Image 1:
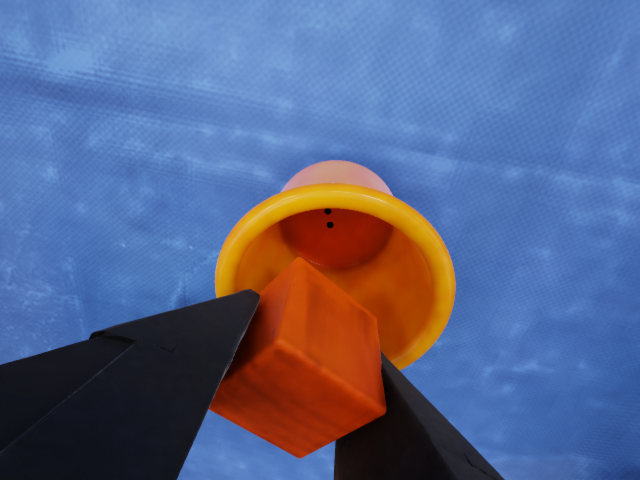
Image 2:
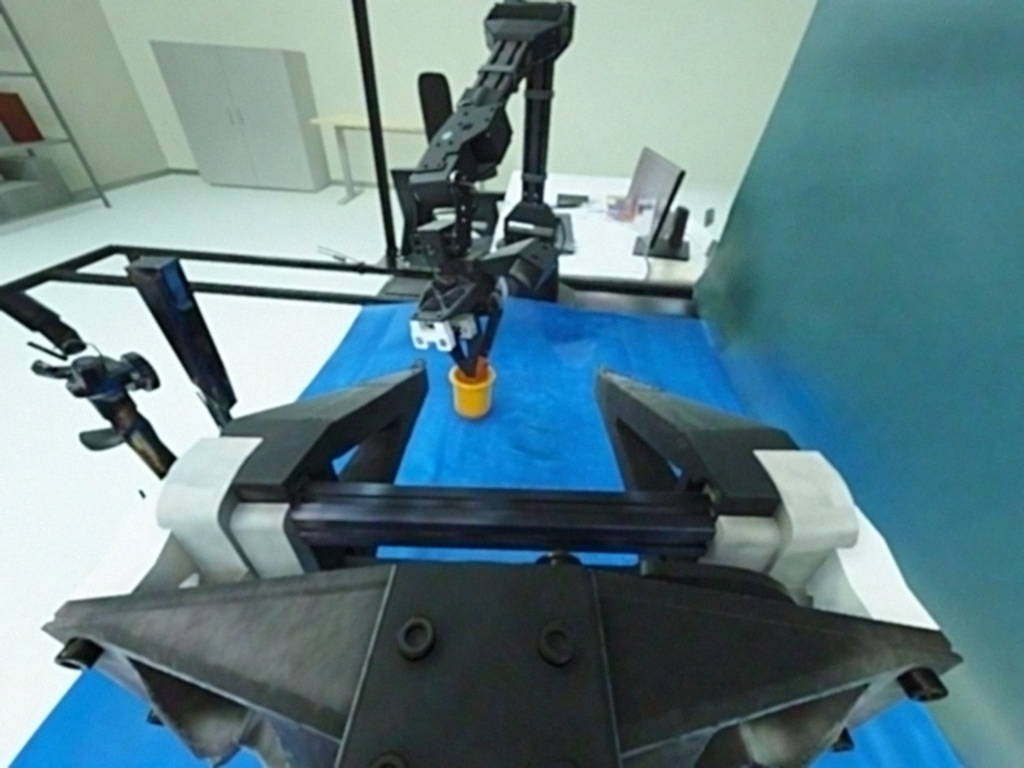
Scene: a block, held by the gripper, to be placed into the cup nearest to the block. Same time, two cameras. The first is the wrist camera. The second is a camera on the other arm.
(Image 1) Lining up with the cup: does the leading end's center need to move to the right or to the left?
right
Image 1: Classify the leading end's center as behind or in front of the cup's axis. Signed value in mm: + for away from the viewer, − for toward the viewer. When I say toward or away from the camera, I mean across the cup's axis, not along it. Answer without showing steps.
3
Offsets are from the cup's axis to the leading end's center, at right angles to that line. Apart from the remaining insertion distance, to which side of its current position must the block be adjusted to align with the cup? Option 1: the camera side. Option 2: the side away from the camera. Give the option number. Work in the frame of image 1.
1
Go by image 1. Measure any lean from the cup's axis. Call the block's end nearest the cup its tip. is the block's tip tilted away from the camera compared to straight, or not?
no
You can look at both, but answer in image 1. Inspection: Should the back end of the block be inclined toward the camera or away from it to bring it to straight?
The back end should be inclined 4° toward the camera.
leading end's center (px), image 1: (306,313)
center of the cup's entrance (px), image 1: (333,303)
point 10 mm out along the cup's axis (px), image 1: (331,331)
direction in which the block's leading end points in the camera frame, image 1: [0.07, -0.49, 0.87]
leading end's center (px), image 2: (474,376)
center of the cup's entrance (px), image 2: (472,374)
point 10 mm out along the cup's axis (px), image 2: (472,367)
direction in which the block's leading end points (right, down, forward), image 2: [-0.12, 0.79, 0.60]
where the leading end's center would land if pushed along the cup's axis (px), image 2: (474,376)
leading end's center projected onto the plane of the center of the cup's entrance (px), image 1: (306,310)
